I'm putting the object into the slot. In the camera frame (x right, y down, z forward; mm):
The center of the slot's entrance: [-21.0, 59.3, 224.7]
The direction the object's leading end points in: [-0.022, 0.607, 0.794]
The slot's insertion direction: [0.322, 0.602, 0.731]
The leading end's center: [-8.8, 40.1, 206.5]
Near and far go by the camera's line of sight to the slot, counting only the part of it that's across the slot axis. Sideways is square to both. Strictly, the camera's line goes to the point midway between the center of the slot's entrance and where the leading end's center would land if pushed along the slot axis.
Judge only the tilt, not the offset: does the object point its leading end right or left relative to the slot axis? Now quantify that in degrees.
14° left
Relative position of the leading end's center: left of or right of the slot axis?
Right
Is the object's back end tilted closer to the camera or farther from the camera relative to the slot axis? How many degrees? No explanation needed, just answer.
14° closer
